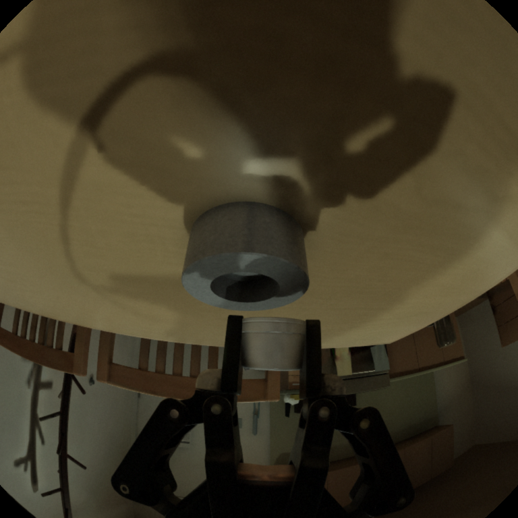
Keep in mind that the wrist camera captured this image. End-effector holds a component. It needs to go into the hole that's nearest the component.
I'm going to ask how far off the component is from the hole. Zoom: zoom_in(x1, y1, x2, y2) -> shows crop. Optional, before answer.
zoom_in(170, 180, 410, 420)
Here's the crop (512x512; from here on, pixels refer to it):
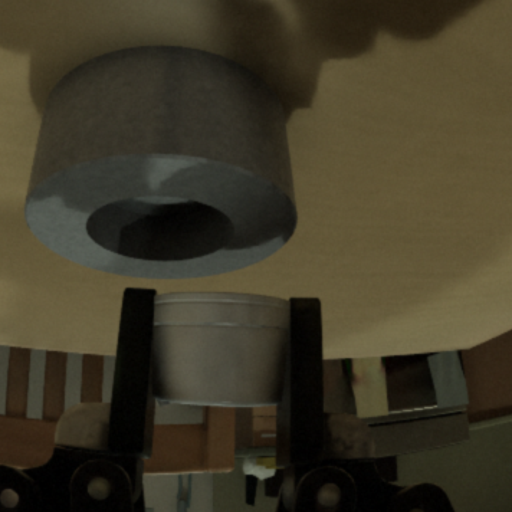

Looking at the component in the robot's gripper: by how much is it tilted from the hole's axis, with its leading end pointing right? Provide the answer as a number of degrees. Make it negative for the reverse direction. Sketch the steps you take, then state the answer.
Leading end at [221, 302]
20 mm back along its center line: [217, 387]
If it were straight, that would be at [223, 387]
The difference has a component of 5.2 px left
At about 4.49 px/mm, that's 5.2 / 4.49 = 1.2 mm
Its back end leans asin(1.2 / 20) = 3° that way, so its leading end points right
So: 3

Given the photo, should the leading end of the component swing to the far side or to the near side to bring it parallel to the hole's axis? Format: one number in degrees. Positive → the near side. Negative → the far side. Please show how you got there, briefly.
Leading end at [221, 302]
20 mm back along its center line: [217, 387]
If it were straight, that would be at [223, 387]
The difference has a component of 2.2 px to the far side
At about 0.65 px/mm, that's 2.2 / 0.65 = 3.4 mm
Its back end leans asin(3.4 / 20) = 10° that way, so its leading end points to the near side
So: -10

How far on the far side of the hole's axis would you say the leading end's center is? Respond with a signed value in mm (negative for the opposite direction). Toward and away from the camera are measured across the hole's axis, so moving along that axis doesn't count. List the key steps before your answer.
Leading end at [221, 302], hole at [160, 232]
Gap along the axis ≈ 16.9 mm
Pushed straight in, it lands at [219, 237]
Its miss has a component of 4.1 px to the far side
Scale that way ≈ 1.74 px/mm
Offset = 4.1 / 1.74 = 2.4 mm
So: 2.4

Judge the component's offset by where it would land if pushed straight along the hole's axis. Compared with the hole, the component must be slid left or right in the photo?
Left

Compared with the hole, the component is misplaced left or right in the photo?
Right
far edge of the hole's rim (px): [163, 261]
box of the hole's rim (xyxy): [86, 196, 234, 261]
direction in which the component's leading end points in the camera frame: [0.06, -0.92, 0.39]
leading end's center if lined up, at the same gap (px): [158, 299]
